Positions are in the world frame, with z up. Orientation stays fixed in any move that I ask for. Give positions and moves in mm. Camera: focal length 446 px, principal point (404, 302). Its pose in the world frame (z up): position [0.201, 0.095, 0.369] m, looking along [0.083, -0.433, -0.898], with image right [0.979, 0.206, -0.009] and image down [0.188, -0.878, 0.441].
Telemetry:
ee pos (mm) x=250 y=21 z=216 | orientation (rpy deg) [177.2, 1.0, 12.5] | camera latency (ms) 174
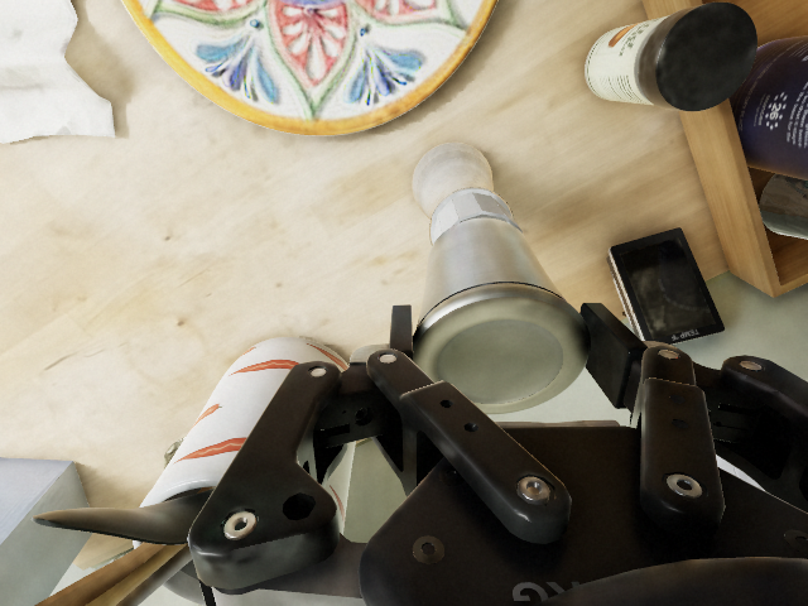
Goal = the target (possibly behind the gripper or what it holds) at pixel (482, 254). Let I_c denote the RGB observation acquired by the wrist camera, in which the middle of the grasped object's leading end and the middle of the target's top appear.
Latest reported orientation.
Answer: [177.2, 1.0, 12.5]
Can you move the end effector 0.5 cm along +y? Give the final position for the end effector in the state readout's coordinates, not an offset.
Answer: x=250 y=26 z=216
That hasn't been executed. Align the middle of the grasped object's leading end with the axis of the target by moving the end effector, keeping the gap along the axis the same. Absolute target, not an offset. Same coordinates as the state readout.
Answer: x=252 y=23 z=216
